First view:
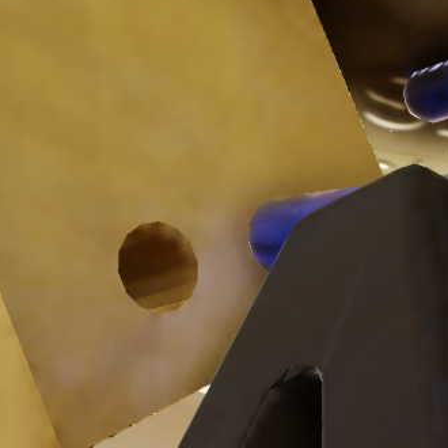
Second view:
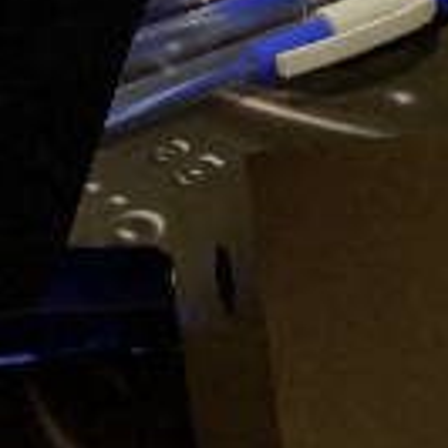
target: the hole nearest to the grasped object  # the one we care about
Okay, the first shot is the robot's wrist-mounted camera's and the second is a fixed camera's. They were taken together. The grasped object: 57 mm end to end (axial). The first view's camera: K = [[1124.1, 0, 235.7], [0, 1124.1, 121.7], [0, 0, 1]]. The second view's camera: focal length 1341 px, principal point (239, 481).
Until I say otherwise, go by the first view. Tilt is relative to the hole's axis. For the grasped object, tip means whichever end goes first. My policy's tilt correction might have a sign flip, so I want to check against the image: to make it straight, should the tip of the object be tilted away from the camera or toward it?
The tip should be tilted toward the camera.

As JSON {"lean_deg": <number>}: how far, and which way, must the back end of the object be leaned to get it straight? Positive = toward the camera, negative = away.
{"lean_deg": -6}

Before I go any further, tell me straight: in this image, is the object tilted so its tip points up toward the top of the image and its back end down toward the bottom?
Yes

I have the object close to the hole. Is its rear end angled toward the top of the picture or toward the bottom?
Bottom

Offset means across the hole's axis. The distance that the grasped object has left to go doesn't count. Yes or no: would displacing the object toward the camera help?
Yes
